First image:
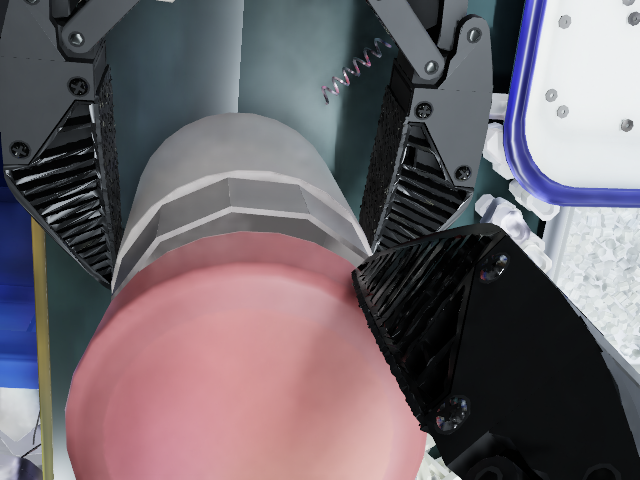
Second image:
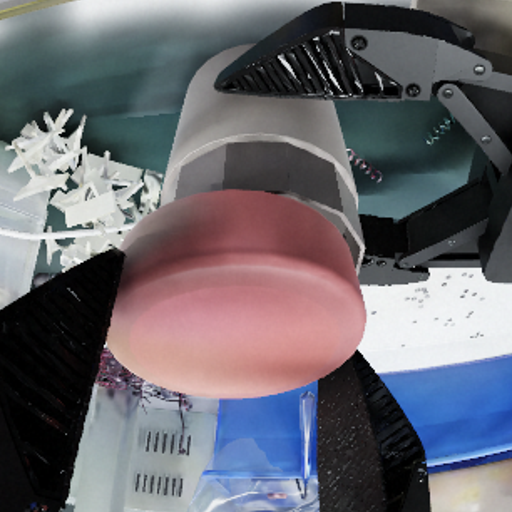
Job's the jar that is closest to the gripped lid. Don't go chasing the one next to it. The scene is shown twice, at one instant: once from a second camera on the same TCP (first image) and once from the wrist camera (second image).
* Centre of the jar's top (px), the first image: (253, 340)
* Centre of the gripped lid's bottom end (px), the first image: (252, 381)
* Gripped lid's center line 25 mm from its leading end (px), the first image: (250, 436)
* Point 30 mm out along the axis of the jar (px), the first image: (260, 411)
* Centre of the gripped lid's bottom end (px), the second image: (233, 281)
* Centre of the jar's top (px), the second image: (258, 267)
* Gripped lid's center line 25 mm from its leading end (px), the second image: (235, 345)
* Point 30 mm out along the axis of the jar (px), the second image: (257, 346)
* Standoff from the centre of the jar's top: 0.005 m
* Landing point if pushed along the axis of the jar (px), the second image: (234, 268)
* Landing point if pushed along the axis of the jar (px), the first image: (251, 369)

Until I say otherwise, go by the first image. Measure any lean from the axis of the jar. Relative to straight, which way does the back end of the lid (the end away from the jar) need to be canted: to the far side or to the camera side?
Far side

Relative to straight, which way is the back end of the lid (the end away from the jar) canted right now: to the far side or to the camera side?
Camera side

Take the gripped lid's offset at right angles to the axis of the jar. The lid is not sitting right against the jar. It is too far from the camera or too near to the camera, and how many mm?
Too far from the camera, by 8 mm.

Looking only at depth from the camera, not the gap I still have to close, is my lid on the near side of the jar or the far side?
It's on the far side.

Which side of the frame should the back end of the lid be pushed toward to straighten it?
Right

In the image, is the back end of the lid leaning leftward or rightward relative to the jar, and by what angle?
Leftward, 3°

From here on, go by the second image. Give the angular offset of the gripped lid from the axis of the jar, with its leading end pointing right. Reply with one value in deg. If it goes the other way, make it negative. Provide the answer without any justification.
-4

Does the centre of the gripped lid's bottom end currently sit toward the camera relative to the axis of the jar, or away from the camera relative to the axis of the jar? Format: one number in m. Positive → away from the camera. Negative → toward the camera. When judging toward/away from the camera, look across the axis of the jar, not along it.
0.001

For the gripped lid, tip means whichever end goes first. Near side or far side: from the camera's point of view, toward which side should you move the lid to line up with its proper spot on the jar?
Near side
